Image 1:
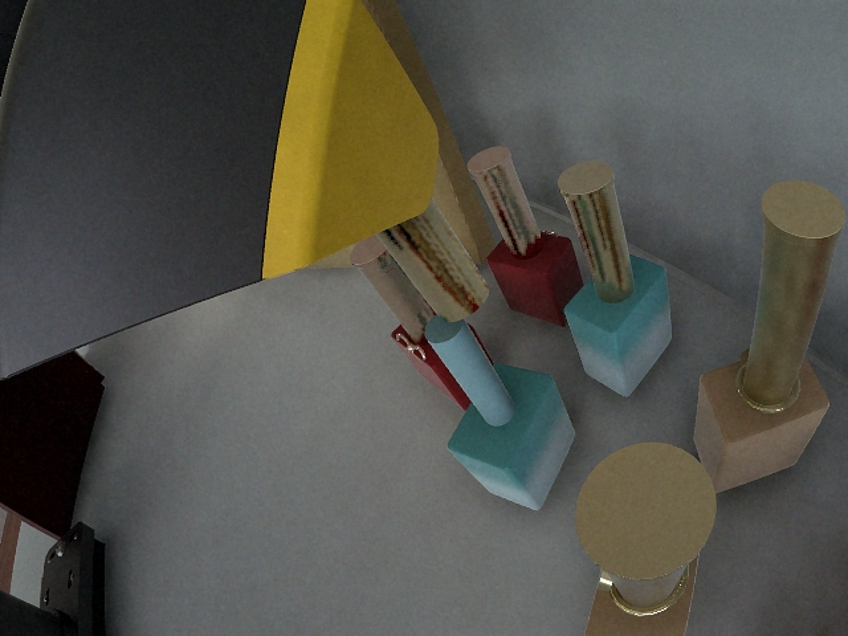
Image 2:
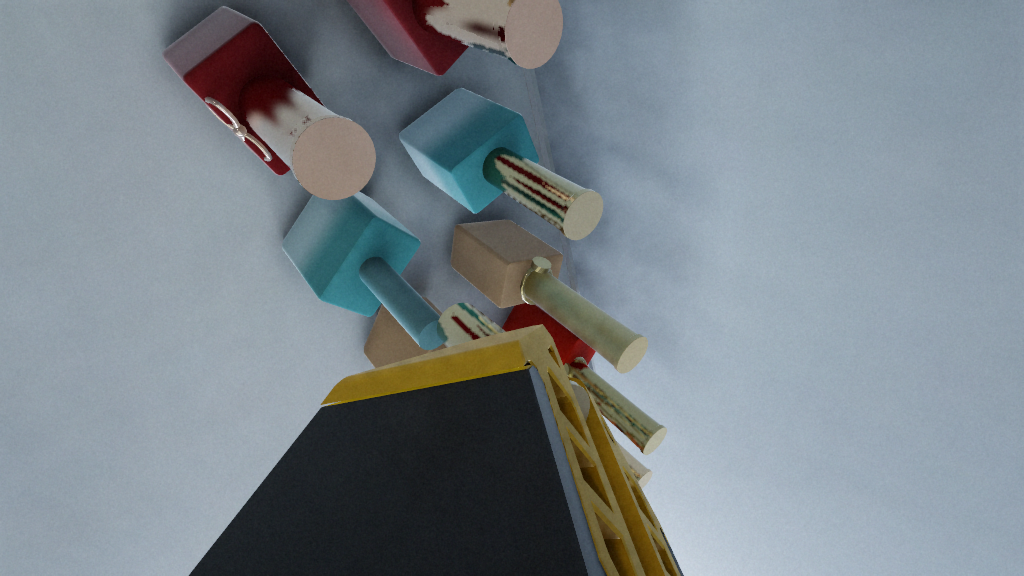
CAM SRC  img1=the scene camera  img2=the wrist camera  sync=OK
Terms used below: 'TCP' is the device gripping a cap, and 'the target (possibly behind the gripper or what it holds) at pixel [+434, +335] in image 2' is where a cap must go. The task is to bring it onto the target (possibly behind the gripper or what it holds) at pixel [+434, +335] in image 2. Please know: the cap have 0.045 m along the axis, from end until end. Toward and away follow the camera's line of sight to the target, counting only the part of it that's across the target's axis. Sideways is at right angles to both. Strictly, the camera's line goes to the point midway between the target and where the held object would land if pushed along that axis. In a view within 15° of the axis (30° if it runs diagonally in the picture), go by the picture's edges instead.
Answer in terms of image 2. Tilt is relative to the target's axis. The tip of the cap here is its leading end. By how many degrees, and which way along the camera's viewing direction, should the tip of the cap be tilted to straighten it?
12° toward the camera
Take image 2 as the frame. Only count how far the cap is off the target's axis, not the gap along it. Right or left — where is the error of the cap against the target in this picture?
Right
